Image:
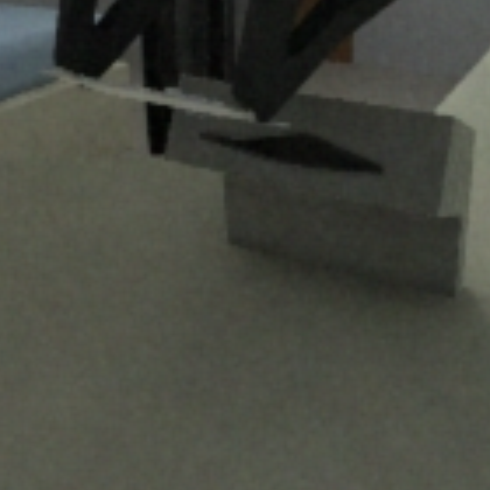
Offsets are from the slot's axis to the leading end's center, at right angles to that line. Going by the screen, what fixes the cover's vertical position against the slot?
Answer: Bring it lower
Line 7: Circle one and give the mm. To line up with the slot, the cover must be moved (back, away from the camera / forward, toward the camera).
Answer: Forward, toward the camera, 11.9 mm
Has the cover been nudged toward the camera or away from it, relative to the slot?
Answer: Away from it
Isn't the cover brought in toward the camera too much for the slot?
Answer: No
